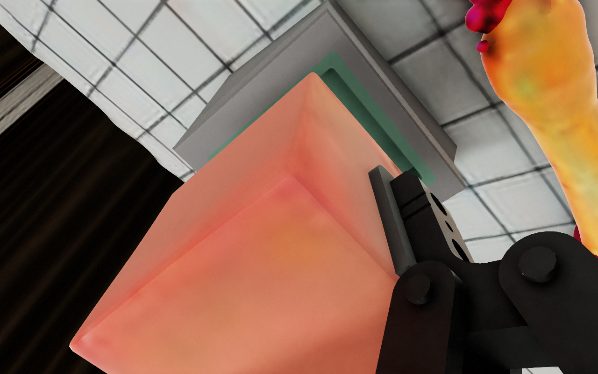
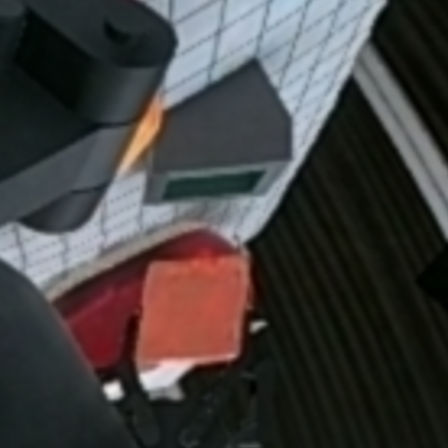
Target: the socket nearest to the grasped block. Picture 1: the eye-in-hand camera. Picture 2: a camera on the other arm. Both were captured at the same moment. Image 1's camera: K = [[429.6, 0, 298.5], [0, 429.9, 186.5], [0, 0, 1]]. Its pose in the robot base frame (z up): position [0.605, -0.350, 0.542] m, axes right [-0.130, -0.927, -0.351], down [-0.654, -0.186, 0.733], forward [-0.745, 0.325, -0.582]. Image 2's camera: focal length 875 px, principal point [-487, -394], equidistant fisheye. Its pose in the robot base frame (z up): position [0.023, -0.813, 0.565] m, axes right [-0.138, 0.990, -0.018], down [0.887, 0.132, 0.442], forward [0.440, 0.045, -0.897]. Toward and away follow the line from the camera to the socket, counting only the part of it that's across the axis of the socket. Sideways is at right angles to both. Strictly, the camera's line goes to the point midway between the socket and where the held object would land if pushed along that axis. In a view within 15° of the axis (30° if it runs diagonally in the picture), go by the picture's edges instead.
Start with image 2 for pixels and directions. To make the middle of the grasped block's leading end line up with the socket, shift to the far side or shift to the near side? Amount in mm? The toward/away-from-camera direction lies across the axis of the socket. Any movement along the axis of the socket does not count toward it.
12.3 mm to the near side

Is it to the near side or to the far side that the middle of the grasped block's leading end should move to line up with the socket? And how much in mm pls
12.3 mm to the near side

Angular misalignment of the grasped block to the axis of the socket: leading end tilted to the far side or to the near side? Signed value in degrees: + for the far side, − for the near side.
0

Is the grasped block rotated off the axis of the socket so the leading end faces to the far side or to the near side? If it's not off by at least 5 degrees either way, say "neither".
neither

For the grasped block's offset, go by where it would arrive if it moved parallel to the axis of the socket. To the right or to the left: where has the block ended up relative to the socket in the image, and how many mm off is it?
To the left, 6.3 mm

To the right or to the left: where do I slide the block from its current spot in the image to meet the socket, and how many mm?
To the right, 6.3 mm

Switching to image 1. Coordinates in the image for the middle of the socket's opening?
[321, 169]

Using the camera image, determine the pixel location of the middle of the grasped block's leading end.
[304, 205]

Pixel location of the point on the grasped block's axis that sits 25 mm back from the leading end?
[299, 248]

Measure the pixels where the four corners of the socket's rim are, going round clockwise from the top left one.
[220, 159], [331, 66], [424, 179], [313, 250]

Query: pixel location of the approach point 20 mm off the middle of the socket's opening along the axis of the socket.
[320, 189]

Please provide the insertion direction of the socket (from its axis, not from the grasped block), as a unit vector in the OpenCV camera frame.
[0.08, -0.49, 0.87]

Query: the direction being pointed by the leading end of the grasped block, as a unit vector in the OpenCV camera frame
[0.08, -0.49, 0.87]

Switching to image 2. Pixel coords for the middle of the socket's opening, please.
[212, 186]

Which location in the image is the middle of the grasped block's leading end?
[196, 265]

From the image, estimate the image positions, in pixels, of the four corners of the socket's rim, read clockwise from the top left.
[168, 178], [268, 169], [252, 192], [161, 200]

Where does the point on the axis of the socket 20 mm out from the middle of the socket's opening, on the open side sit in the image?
[210, 213]

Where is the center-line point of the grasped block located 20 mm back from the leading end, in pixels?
[193, 292]

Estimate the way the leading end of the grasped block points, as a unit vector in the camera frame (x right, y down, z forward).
[0.36, -0.65, 0.67]

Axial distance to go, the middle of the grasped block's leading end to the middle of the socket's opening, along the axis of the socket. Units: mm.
54.6 mm

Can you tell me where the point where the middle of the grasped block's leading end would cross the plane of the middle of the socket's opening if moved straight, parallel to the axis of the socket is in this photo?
[203, 190]

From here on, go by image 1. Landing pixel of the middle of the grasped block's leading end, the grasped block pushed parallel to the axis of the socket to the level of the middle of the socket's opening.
[312, 144]

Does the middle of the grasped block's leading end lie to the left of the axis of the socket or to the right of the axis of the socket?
left

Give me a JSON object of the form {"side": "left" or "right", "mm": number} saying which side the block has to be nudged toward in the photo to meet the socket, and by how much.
{"side": "right", "mm": 5.6}
